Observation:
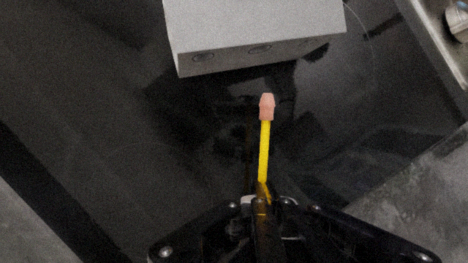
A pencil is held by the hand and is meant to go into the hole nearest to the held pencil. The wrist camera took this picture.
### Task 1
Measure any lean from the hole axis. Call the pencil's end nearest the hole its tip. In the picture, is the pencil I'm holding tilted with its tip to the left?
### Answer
No
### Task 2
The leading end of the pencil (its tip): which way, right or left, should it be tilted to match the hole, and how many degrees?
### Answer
Left, 15°
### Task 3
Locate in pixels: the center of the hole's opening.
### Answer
(259,49)
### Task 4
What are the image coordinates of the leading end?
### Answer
(267,93)
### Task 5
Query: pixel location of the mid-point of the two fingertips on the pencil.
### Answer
(260,190)
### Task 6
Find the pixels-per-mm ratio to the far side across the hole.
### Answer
0.4
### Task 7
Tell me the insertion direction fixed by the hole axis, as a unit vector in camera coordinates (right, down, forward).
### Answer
[-0.22, -0.97, -0.11]
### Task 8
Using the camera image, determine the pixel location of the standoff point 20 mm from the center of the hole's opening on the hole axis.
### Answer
(264,74)
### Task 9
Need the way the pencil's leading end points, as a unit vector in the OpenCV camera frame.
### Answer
[0.04, -0.99, -0.16]
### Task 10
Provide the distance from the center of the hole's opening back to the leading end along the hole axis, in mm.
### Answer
35.3
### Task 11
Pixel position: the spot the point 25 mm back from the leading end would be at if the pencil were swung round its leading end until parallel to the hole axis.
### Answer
(273,122)
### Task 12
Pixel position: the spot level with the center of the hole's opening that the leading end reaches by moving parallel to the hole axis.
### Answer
(259,49)
